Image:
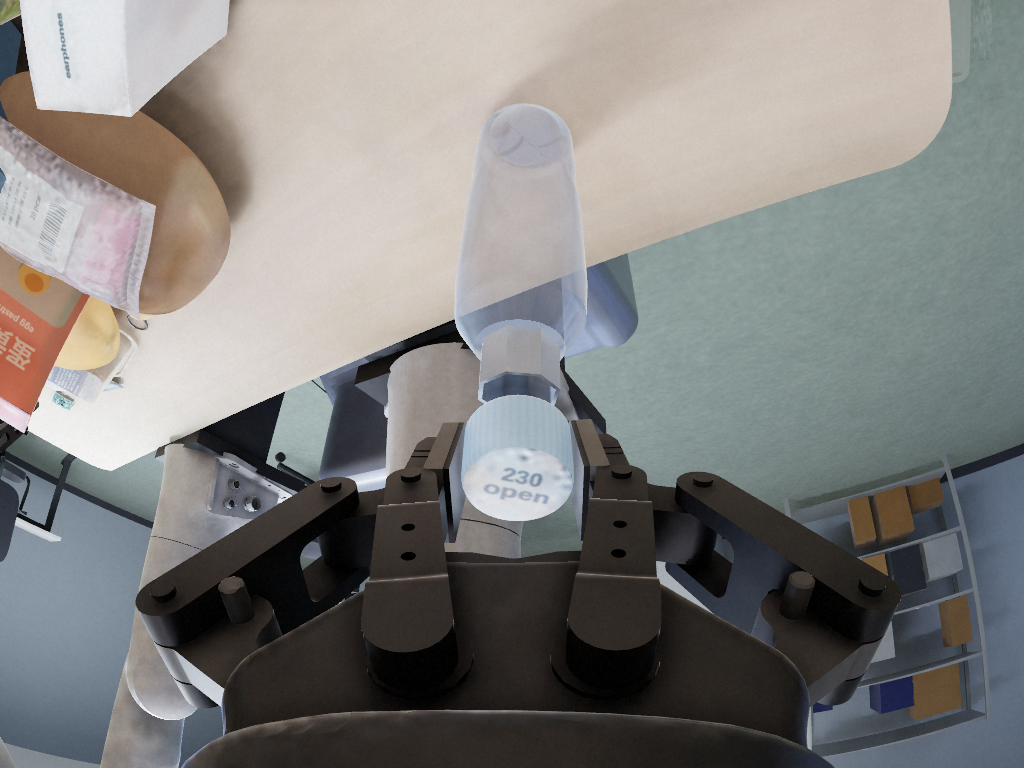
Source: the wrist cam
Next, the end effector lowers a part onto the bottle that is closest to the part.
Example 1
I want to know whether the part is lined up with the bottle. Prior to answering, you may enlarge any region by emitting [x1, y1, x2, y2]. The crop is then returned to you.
[400, 300, 610, 510]
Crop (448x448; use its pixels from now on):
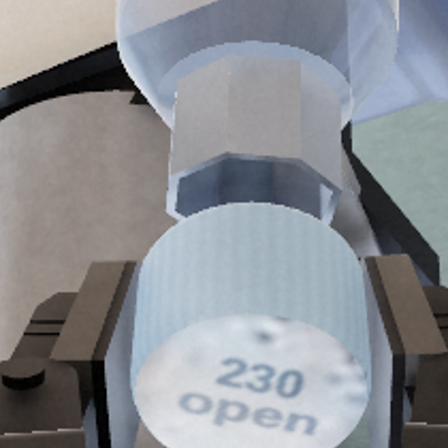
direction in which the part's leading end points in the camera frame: [0.01, -0.58, 0.81]
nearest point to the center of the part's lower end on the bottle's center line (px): [249, 289]
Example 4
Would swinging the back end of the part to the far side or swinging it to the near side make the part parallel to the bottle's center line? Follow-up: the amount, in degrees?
22.3 degrees to the far side
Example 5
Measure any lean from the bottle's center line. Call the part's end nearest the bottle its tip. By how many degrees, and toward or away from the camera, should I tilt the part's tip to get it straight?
22.3 degrees, toward the camera.
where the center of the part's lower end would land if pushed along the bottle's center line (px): [253, 201]
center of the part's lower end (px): [251, 290]
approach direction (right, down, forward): [0.03, -0.85, 0.53]
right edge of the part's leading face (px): [364, 291]
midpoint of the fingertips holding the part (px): [251, 335]
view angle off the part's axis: 41.3 degrees
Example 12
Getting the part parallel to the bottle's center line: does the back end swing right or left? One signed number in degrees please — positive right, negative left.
-0.9
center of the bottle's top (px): [252, 201]
